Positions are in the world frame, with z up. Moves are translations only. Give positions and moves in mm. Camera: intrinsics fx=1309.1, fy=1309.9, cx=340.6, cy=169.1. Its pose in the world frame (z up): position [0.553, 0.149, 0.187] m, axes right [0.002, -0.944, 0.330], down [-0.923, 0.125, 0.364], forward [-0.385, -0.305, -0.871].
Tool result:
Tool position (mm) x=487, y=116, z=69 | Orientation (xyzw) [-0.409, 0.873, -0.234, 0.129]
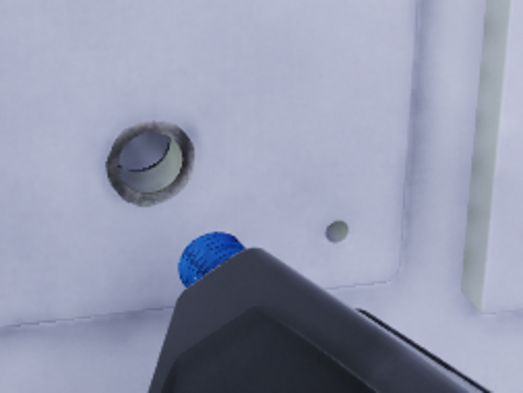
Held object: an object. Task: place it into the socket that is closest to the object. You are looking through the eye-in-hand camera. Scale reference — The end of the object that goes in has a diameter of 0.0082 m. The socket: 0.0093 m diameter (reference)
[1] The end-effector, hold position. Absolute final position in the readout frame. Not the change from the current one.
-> x=487, y=116, z=69
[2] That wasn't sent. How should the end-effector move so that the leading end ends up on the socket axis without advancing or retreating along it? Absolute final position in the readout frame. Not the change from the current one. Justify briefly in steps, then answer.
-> Now at x=487, y=116, z=69
Move by x=-2, y=0, z=0
x: 487 - 2 = 485
y: 116 + 0 = 116
z: 69 + 0 = 69
=> x=485, y=116, z=69
